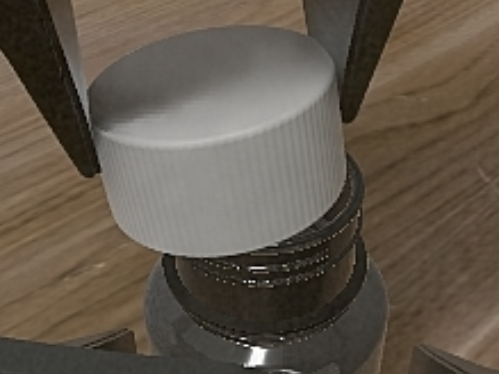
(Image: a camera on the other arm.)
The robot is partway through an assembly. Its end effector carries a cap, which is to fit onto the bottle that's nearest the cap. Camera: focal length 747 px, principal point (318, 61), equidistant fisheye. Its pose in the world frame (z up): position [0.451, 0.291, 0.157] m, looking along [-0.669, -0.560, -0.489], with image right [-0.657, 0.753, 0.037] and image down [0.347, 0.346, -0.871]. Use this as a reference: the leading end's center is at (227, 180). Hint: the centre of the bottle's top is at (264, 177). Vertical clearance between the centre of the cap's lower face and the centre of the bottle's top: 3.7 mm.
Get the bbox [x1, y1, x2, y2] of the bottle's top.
[164, 121, 364, 247]
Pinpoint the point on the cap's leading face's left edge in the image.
(112, 194)
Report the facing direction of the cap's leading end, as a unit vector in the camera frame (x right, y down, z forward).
[0.10, 0.90, 0.43]
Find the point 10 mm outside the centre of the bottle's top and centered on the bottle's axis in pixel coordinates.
(264, 127)
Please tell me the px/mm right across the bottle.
6.1
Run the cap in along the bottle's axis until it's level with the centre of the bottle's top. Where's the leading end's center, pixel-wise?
(227, 198)
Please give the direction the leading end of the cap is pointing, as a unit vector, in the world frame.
[-0.05, 0.15, -0.99]
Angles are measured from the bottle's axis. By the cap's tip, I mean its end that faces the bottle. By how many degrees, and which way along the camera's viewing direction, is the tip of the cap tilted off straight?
4° toward the camera
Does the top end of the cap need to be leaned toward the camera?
Yes
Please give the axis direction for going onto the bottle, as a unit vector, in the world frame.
[0.00, 0.00, -1.00]
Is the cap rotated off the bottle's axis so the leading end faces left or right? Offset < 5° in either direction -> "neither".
right
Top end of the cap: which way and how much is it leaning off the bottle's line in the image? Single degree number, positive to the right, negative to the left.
-8°
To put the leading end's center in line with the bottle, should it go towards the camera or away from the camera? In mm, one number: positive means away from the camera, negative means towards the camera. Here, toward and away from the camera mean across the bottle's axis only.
5.0
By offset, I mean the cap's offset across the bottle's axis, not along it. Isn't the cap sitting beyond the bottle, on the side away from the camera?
No
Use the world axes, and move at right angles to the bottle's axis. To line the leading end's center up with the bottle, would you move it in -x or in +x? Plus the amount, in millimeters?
-x, 7.8 mm
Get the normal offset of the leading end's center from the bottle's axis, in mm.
7.8 mm
